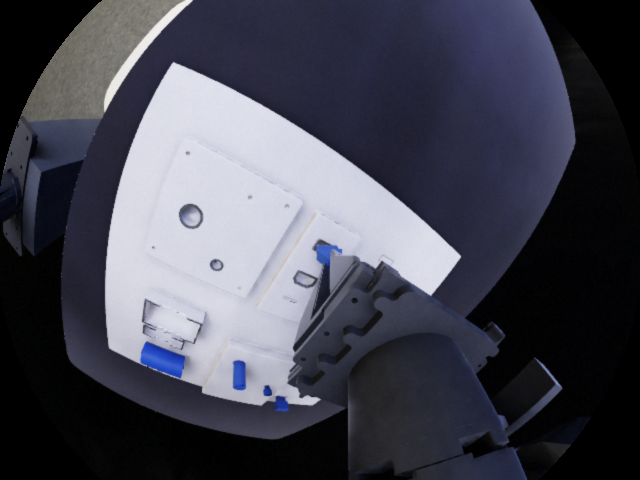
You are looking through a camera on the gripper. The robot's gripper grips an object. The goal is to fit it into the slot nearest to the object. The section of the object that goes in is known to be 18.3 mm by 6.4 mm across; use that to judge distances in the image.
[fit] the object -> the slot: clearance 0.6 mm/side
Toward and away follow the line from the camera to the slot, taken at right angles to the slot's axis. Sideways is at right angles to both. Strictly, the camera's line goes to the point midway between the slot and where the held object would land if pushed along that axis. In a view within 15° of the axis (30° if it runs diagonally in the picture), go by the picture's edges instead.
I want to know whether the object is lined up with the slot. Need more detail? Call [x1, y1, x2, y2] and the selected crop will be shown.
[270, 200, 370, 300]
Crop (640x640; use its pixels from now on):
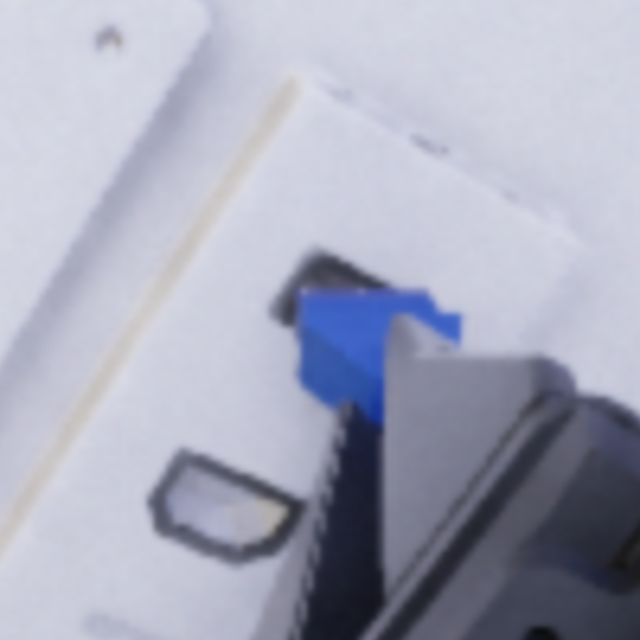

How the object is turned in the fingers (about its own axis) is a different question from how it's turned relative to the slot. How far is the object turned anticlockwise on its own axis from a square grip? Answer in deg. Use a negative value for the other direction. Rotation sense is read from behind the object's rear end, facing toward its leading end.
27.4

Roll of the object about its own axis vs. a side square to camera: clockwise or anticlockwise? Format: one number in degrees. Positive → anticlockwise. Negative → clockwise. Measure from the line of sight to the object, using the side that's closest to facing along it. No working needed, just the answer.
-30.2

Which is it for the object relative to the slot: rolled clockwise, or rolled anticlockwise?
Anticlockwise

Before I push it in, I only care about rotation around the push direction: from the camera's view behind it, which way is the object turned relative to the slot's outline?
Counterclockwise

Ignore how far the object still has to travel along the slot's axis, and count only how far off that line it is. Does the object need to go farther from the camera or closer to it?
Farther from the camera, by 3.2 mm.

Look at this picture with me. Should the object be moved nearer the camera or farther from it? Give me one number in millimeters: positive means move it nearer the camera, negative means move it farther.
-3.2 mm

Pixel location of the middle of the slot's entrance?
[358, 315]

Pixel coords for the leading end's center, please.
[360, 311]

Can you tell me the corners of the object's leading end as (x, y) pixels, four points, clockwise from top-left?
[296, 291], [427, 289], [422, 331], [293, 334]

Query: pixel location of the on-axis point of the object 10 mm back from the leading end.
[378, 345]

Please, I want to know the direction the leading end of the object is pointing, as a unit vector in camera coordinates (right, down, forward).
[-0.21, -0.41, 0.89]

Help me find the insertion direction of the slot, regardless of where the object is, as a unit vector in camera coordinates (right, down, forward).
[-0.22, -0.42, 0.88]

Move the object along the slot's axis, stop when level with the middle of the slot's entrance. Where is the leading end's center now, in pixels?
[352, 296]

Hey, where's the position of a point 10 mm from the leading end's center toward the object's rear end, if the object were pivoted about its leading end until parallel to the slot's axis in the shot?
[379, 346]
